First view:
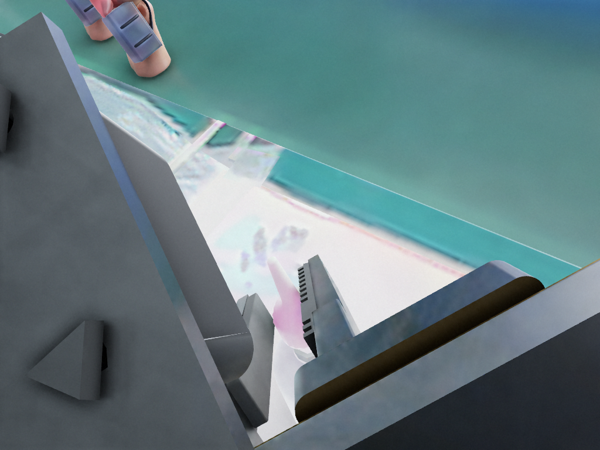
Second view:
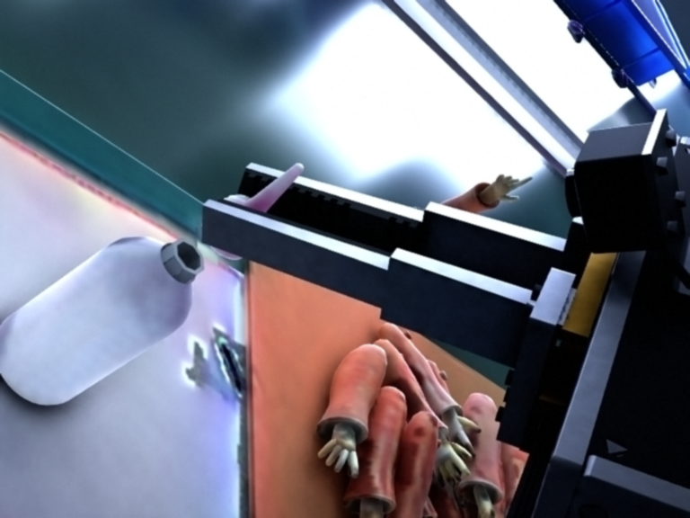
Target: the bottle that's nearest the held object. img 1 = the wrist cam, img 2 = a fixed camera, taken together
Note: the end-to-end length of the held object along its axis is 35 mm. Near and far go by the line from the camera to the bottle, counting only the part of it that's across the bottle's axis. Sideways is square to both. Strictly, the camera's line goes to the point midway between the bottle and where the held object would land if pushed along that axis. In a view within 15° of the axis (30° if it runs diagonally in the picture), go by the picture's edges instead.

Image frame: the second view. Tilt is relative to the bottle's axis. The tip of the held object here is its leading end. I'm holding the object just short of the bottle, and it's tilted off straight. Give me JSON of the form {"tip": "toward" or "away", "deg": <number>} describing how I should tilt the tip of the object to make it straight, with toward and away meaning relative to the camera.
{"tip": "toward", "deg": 1.8}
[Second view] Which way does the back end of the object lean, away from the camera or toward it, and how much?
Toward the camera, 1.8 degrees.
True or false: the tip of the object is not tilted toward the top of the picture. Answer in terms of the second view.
True
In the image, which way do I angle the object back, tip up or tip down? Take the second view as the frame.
Tip up
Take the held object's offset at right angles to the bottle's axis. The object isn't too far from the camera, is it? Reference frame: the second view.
Yes, it is.
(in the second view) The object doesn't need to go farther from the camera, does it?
No, it doesn't.
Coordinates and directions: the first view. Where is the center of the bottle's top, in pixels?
[308, 339]
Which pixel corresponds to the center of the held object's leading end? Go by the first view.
[305, 326]
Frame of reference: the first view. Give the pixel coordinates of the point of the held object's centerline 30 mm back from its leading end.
[275, 270]
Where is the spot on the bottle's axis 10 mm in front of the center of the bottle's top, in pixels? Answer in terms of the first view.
[302, 327]
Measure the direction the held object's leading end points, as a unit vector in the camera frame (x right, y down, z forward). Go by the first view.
[0.28, 0.65, 0.70]
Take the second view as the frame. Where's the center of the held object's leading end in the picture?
[223, 237]
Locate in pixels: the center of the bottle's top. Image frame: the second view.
[189, 256]
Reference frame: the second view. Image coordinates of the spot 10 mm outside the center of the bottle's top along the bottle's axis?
[211, 240]
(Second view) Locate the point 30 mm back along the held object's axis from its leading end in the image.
[288, 177]
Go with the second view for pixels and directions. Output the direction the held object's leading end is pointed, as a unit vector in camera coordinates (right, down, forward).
[-0.67, 0.55, 0.50]
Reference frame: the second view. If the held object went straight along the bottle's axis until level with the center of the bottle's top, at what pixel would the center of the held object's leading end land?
[193, 258]
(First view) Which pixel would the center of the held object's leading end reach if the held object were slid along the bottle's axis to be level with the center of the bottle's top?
[313, 342]
